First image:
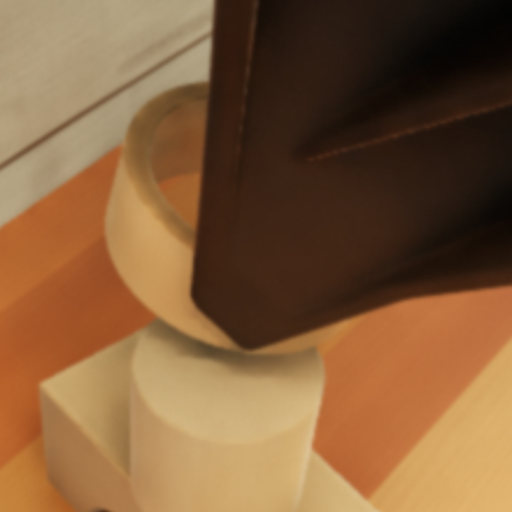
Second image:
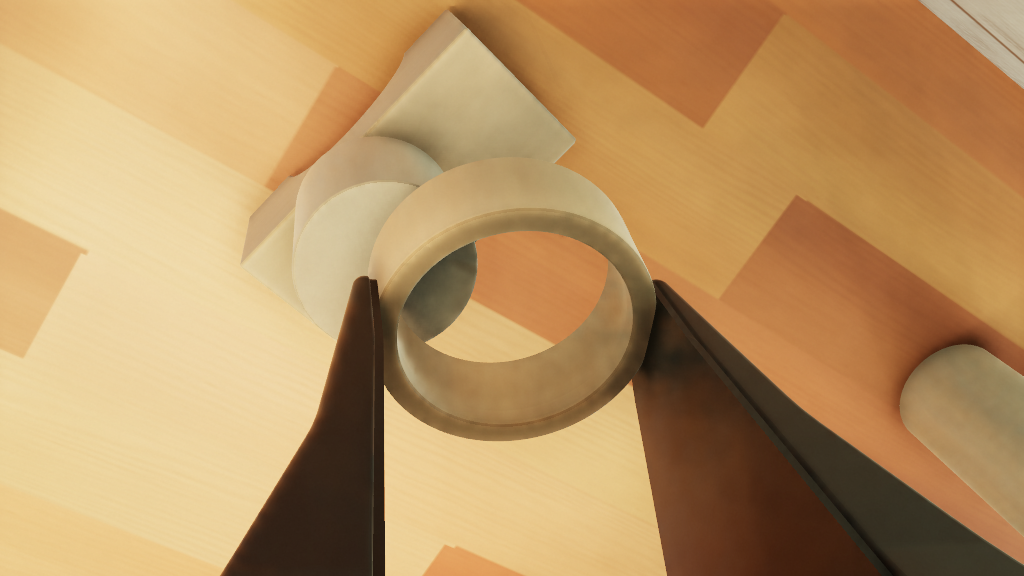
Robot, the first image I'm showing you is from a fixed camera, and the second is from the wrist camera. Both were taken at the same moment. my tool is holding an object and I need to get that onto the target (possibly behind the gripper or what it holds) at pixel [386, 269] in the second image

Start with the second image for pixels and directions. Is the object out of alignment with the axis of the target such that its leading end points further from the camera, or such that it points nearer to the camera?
nearer
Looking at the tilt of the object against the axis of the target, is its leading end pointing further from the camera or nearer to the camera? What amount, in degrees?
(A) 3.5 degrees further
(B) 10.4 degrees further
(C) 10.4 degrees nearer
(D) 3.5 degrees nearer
C
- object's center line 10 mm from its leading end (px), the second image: [511, 314]
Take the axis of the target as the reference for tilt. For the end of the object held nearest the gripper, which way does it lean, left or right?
left
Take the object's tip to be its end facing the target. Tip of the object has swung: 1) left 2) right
2
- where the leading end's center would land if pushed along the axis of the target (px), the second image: [493, 259]
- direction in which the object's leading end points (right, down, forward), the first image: [-0.32, 0.52, 0.79]
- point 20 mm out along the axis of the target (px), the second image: [396, 323]
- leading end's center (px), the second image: [501, 276]
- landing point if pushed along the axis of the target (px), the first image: [233, 285]
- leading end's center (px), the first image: [236, 251]
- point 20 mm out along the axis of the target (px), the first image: [240, 264]
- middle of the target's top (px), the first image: [229, 365]
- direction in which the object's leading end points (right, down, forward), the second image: [-0.15, -0.55, 0.82]
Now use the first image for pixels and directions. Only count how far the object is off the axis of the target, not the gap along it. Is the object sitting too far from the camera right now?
Yes
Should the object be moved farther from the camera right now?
No
